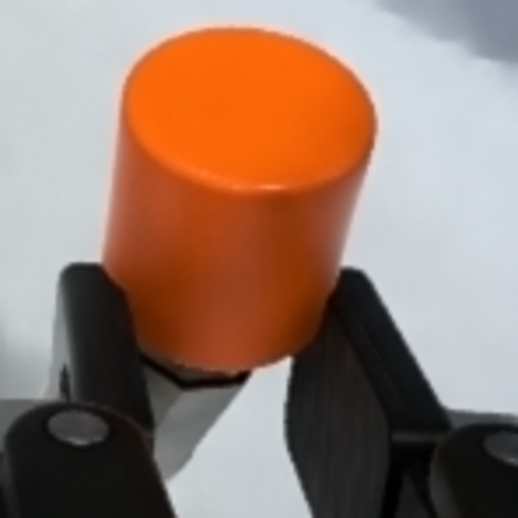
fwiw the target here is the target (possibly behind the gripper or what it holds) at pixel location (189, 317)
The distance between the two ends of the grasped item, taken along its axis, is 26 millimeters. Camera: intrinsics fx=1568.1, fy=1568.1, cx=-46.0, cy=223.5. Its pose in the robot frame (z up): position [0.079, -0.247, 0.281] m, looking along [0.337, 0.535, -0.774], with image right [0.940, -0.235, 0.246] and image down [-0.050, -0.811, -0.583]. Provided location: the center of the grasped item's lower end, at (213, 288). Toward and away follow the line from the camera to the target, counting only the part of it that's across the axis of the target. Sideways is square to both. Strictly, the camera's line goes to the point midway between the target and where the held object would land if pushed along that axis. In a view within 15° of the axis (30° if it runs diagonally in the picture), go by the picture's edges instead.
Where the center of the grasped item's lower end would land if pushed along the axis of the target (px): (192, 319)

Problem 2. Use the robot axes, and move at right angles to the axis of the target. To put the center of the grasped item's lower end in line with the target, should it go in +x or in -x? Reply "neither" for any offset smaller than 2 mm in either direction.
neither
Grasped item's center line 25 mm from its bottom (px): (247, 112)
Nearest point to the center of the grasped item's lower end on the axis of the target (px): (210, 286)
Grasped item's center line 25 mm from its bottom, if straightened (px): (311, 143)
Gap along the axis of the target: 6.1 mm

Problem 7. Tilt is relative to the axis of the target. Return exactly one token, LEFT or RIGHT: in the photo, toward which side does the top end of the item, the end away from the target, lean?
LEFT
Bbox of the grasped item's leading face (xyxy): [99, 209, 327, 375]
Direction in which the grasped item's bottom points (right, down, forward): [-0.02, 0.71, 0.71]

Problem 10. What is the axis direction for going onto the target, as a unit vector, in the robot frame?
[0.00, 0.00, -1.00]

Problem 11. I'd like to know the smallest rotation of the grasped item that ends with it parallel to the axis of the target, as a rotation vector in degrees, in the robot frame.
[11, 11, 0]

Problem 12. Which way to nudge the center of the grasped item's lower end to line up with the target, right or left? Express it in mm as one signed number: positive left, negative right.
+0.3
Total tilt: 15°
